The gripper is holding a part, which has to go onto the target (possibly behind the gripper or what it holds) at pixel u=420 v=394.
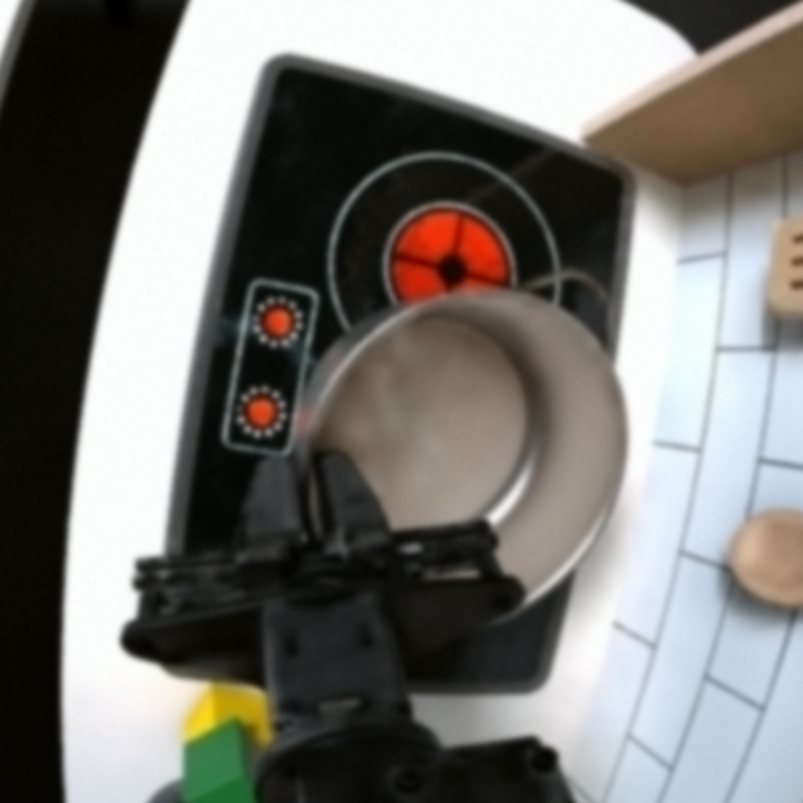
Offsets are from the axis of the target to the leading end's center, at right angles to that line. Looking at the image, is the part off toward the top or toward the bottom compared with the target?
It's off toward the bottom of the image.

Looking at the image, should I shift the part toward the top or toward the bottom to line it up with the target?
Shift it toward the top of the image.

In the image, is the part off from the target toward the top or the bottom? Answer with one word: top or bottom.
bottom

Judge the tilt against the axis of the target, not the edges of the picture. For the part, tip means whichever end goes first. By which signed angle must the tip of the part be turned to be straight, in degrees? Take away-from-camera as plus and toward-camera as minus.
+4.2°

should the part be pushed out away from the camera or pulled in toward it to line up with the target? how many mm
pushed out away from the camera, 1.3 mm

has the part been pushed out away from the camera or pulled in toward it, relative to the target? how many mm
pulled in toward the camera, 1.3 mm

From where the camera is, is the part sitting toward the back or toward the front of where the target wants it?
front

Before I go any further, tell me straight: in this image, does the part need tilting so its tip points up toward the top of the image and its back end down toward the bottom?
No

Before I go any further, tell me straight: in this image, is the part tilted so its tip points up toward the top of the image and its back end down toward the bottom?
Yes
